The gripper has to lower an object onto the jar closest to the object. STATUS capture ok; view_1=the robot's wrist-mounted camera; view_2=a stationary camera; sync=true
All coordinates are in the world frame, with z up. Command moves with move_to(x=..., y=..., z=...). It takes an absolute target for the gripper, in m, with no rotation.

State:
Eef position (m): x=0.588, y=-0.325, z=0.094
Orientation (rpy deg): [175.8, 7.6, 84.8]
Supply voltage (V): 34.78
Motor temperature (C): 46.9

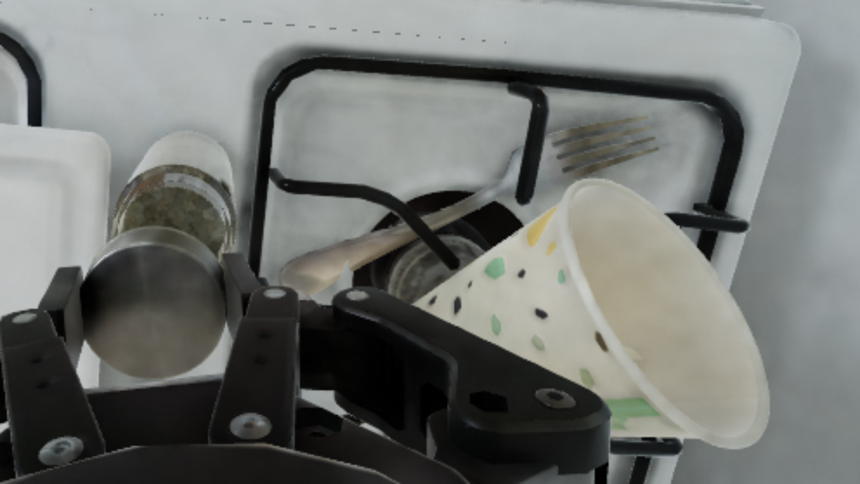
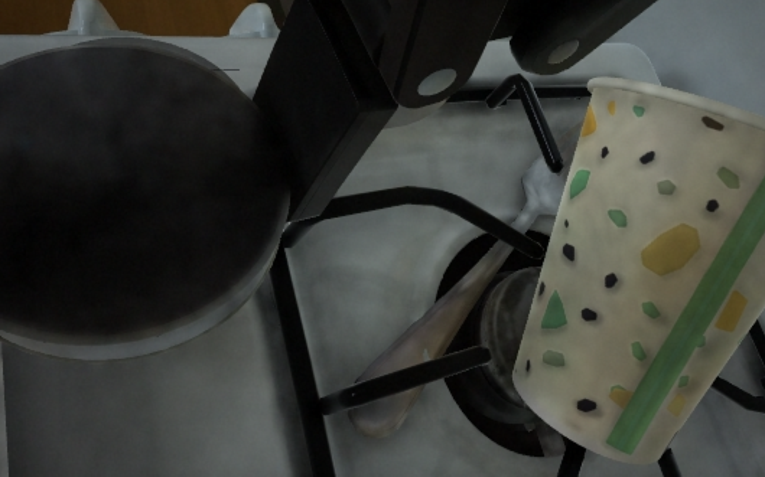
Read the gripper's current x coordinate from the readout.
0.588 m
